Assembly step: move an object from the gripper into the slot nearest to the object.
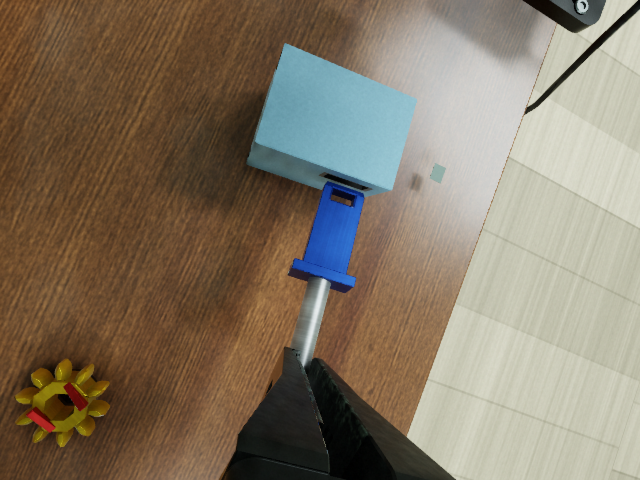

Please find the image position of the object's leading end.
(344, 189)
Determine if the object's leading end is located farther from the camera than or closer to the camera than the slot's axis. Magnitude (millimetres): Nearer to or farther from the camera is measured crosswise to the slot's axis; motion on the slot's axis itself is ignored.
Hard to tell from this view: somewhere between 13.0 mm closer and 3.0 mm closer. A closer look or another angle would help.
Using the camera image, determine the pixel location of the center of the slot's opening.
(345, 182)
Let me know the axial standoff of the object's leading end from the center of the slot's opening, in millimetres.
5.2 mm
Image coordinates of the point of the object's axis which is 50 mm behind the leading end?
(318, 287)
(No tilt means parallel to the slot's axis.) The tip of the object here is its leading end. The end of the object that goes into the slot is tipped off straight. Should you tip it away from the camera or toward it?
toward
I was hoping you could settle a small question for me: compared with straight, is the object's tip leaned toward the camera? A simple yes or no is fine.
No
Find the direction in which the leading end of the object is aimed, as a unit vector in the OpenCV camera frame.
[0.25, -0.89, 0.37]
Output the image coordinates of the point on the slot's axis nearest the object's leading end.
(342, 192)
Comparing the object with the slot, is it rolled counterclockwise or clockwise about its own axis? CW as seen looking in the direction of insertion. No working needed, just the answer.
counterclockwise
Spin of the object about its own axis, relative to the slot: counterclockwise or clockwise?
counterclockwise
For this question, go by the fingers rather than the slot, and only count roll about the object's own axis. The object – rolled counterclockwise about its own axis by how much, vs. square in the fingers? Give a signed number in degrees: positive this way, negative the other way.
+7
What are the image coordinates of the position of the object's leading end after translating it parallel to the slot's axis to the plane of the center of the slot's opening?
(346, 179)
